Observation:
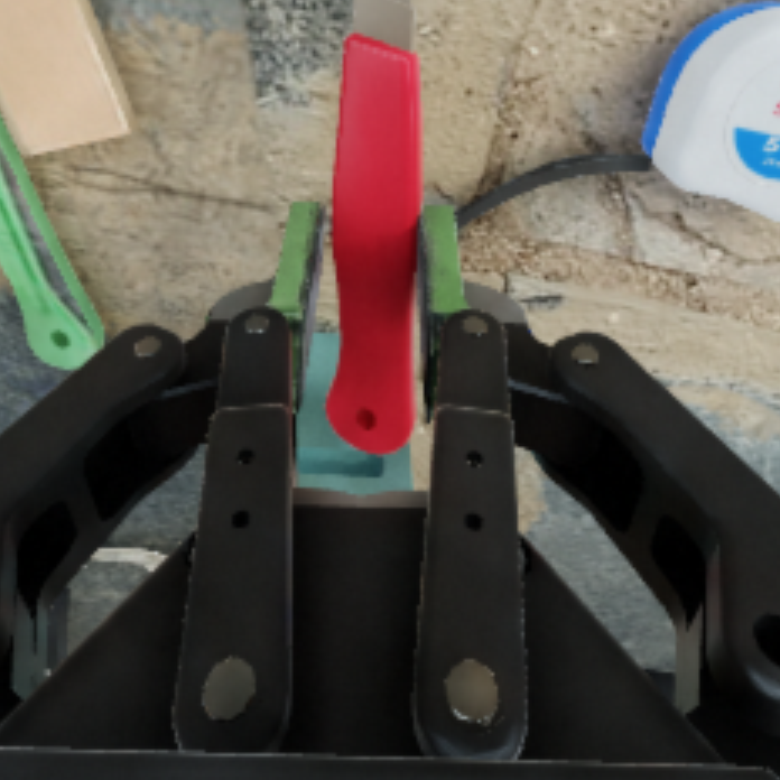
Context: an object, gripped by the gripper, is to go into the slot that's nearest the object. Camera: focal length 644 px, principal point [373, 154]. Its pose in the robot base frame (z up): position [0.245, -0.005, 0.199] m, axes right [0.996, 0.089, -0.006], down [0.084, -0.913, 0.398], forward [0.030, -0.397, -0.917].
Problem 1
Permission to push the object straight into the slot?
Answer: Not yet. Swing the object's back end 4.2 deg right, pivoting on its leading end. Roll it 20.0 deg counterclockwise, as seen from its back end. Shift the object 8.4 mm left and 0.6 mm towards the camera. Then slide it straight in.
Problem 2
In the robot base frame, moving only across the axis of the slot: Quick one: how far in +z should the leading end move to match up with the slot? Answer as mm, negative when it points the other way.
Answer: +0.1
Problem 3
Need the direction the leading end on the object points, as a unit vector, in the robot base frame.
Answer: [0.07, -1.00, 0.00]
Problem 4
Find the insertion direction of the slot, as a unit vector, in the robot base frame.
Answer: [0.00, -1.00, 0.00]
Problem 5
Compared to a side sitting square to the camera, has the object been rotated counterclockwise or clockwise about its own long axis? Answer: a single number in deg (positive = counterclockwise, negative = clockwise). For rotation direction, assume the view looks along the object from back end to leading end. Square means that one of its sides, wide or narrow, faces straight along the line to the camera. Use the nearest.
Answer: -18.5
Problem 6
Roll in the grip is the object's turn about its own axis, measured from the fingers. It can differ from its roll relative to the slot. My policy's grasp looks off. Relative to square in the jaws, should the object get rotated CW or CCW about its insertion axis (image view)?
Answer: CCW
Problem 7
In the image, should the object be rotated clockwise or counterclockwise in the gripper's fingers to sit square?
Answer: counterclockwise
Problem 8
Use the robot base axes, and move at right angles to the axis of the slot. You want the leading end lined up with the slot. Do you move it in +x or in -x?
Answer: -x
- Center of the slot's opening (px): [339, 462]
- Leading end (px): [369, 444]
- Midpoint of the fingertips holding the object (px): [370, 241]
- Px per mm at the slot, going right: 3.4
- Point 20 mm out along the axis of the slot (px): [343, 411]
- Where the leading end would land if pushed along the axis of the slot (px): [367, 463]
